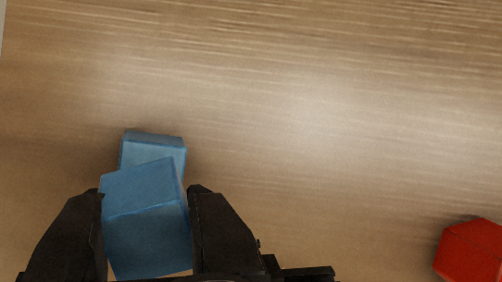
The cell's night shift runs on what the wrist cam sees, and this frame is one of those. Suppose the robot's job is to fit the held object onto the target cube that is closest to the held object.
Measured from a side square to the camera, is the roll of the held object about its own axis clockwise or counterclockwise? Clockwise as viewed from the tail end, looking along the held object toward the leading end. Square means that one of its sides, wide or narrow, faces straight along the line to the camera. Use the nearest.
Counterclockwise

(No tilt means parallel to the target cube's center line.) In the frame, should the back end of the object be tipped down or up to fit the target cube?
up

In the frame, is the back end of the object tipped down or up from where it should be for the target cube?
down

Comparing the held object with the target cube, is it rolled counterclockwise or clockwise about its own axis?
Counterclockwise

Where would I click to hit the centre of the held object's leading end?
(146, 194)

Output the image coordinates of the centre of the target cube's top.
(150, 176)

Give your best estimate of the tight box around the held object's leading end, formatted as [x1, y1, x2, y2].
[99, 154, 192, 231]

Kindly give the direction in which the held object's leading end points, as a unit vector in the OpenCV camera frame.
[-0.03, -0.37, 0.93]

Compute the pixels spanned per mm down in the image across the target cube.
2.2

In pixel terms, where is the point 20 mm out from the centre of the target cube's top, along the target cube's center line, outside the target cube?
(150, 187)

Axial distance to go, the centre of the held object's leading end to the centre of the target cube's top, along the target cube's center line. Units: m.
Can't tell exactly when looking along the axis: about 0.0270 to 0.0490 m. A look from the side would settle it.

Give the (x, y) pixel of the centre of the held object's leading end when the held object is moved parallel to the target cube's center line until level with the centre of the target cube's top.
(147, 175)
